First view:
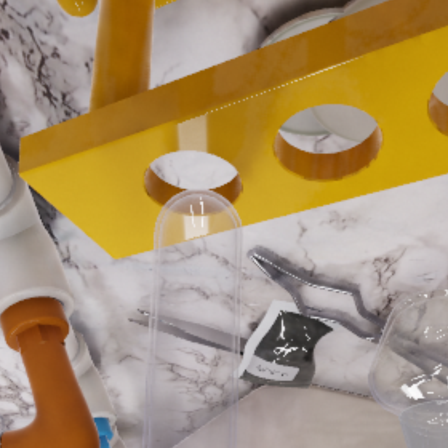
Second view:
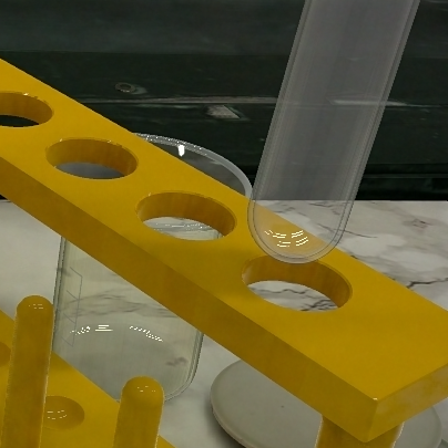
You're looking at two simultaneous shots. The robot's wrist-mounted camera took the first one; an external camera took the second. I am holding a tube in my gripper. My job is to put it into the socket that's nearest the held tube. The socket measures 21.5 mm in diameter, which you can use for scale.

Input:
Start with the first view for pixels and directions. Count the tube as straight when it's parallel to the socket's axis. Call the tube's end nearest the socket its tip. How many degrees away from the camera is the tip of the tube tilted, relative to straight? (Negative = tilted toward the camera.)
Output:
-3.9°
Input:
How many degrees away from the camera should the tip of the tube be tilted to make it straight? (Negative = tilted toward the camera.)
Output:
3.9°
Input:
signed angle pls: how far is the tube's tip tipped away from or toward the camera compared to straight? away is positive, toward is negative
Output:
-3.9°
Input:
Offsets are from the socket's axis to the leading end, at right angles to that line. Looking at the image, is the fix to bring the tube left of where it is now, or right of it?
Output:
The fix is to bring it left.
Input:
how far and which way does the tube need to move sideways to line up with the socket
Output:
1.8 mm left
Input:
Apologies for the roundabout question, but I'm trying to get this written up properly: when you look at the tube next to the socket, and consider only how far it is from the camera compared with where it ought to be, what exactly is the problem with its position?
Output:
It's too close to the camera
